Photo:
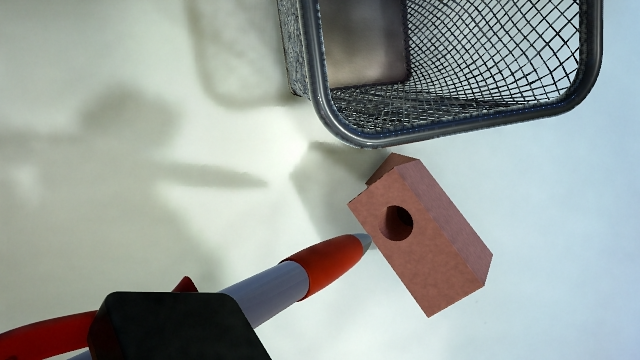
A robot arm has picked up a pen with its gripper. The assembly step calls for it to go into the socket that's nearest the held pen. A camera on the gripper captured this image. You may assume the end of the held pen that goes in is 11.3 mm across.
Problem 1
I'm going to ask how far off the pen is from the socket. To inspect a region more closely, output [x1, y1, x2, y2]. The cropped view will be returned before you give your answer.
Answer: [320, 170, 460, 310]
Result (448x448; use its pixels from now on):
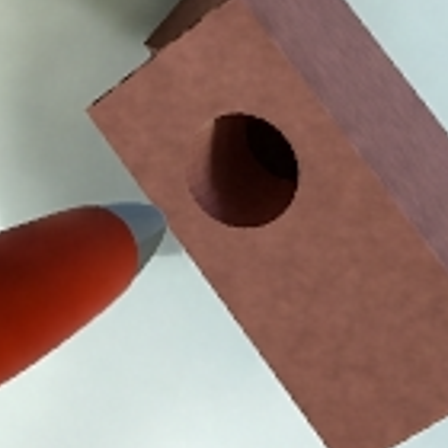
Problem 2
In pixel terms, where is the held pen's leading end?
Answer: x=149, y=222
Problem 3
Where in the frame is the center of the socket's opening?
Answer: x=240, y=170
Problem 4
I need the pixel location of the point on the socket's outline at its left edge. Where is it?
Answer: x=184, y=165
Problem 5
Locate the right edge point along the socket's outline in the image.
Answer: x=298, y=176
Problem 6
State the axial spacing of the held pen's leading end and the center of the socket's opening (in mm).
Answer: 24.5
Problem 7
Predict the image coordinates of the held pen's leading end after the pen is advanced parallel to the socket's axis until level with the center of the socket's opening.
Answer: x=213, y=178
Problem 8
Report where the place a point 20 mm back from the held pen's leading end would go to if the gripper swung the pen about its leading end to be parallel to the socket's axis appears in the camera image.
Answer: x=82, y=269
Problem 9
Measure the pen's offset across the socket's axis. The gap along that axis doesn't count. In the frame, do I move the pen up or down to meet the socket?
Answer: up
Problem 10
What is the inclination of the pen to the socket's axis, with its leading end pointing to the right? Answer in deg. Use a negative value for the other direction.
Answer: 0
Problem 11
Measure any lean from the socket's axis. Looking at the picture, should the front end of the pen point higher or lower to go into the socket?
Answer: higher
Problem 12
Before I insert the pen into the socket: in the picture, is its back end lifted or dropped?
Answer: Lifted
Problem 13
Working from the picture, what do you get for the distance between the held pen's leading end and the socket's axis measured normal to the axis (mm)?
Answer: 3.7
